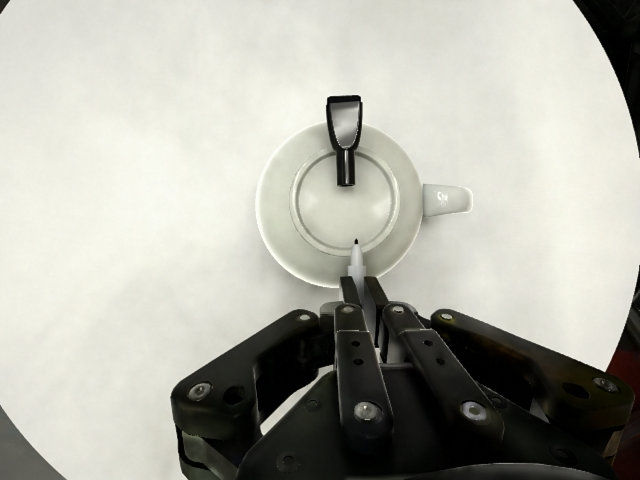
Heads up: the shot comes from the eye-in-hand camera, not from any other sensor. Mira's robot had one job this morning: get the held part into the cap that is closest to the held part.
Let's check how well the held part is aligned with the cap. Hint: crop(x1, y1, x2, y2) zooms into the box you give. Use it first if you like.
crop(260, 160, 420, 320)
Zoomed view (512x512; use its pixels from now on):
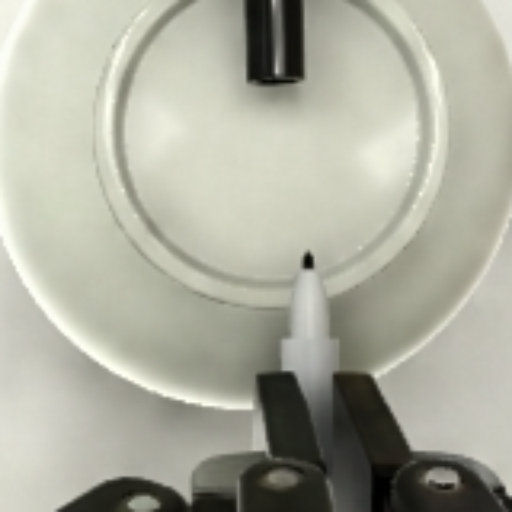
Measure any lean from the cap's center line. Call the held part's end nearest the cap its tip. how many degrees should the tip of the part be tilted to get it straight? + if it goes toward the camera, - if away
+8°
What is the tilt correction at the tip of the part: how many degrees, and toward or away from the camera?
8° toward the camera
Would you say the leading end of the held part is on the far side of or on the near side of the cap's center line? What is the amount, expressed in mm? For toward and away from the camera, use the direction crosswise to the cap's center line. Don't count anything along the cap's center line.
Can't tell exactly from this view: somewhere between 3 mm to the near side and 15 mm to the far side. A closer look or another angle would help.
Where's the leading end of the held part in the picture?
[307, 248]
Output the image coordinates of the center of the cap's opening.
[276, 82]
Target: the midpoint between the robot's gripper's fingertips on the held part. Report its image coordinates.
[309, 423]
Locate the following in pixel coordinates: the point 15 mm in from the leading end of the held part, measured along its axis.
[309, 332]
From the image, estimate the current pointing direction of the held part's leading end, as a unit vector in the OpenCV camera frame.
[0.00, -1.00, 0.10]
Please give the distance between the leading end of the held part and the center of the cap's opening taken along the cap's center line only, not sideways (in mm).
29 mm
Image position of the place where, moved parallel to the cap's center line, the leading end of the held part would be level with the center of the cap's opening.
[302, 86]
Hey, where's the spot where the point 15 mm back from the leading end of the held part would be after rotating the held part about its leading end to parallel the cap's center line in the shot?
[310, 332]
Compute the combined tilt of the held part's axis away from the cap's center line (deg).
8 degrees
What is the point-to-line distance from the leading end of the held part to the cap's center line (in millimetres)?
9 mm
